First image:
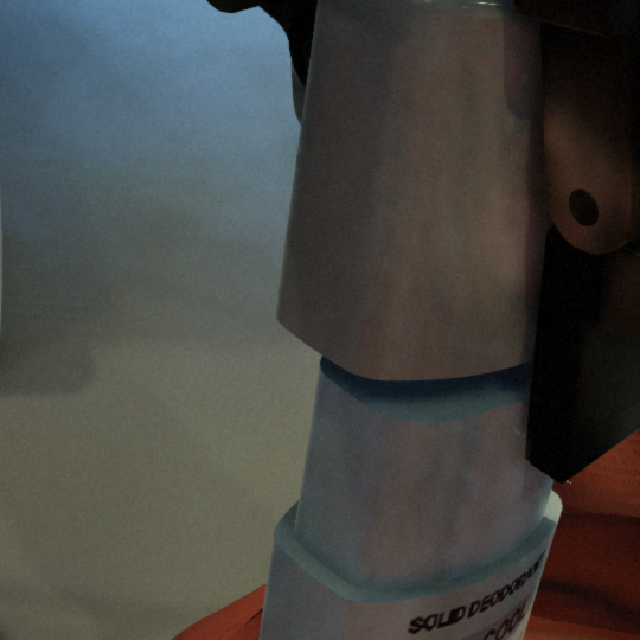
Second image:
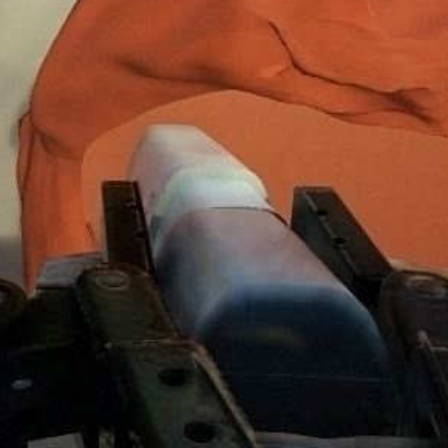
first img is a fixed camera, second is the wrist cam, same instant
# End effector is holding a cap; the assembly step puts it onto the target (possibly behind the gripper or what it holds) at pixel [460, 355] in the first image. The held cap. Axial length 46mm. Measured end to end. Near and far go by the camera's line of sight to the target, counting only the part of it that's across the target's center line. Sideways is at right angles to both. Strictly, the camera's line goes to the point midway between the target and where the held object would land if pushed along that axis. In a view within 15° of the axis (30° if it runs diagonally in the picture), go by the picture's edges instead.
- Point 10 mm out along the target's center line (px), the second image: [246, 329]
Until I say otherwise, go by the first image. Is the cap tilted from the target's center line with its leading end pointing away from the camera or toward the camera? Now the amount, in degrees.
0°
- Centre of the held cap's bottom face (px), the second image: [223, 327]
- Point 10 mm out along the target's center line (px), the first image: [474, 289]
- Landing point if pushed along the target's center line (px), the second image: [217, 316]
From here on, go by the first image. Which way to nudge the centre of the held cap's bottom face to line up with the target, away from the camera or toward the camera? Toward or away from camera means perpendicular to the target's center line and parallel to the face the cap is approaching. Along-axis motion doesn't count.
Toward
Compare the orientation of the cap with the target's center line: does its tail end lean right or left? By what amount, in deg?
0°
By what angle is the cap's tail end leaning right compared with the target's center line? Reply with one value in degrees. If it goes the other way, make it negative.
0
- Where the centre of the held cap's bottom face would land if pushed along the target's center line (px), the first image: [435, 347]
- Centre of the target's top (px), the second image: [235, 309]
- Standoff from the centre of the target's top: 6 mm
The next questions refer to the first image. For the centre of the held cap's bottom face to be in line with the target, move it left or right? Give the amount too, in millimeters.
Right, 3 mm
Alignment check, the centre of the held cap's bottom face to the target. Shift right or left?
Right
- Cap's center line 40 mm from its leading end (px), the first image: [504, 6]
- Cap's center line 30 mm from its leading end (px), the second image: [260, 403]
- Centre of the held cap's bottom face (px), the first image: [442, 310]
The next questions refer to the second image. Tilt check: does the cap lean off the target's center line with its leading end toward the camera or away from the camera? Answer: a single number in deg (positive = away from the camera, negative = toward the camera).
0
